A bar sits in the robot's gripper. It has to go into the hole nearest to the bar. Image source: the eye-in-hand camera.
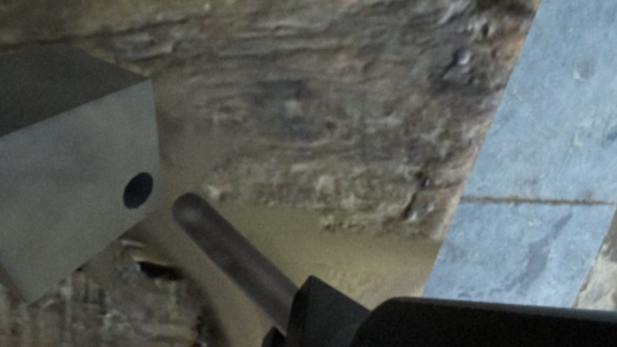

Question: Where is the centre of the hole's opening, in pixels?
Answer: [138, 190]

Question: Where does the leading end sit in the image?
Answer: [180, 202]

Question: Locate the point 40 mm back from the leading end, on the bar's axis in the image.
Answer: [265, 283]

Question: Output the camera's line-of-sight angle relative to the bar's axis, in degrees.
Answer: 56°

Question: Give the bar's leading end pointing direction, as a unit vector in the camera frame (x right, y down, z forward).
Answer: [-0.70, -0.59, 0.39]

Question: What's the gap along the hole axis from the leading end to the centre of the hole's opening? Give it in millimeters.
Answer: 15.7 mm

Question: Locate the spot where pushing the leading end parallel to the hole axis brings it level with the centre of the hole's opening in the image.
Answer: [144, 183]

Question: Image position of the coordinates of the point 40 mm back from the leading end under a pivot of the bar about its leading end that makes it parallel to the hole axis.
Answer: [286, 256]

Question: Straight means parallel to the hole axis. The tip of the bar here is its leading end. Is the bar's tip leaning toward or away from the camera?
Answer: It's leaning away from the camera.

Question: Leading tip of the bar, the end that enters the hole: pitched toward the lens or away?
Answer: Away

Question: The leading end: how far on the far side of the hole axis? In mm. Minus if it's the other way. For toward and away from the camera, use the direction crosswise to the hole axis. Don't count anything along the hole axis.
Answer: +0.7
